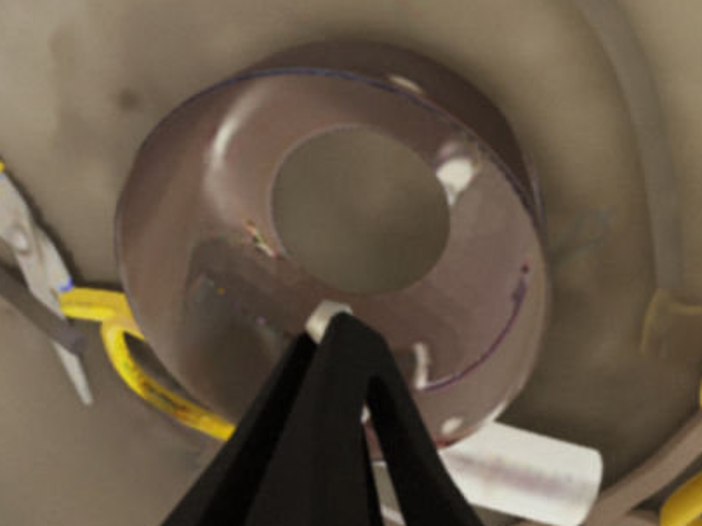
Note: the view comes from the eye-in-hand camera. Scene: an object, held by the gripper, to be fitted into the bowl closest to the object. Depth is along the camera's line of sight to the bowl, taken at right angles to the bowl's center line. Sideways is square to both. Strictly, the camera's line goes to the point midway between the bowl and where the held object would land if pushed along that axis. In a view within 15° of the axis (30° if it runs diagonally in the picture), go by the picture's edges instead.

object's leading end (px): (335, 319)
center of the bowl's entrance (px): (313, 300)
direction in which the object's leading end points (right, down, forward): [0.34, -0.36, 0.87]
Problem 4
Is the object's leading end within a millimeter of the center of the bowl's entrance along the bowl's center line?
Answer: no
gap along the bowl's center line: 3 mm
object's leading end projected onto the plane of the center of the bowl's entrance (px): (338, 312)
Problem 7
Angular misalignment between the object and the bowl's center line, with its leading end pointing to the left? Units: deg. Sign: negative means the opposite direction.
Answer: 0
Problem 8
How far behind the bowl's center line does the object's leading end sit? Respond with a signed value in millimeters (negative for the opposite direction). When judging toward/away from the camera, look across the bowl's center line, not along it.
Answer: 0
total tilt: 1°
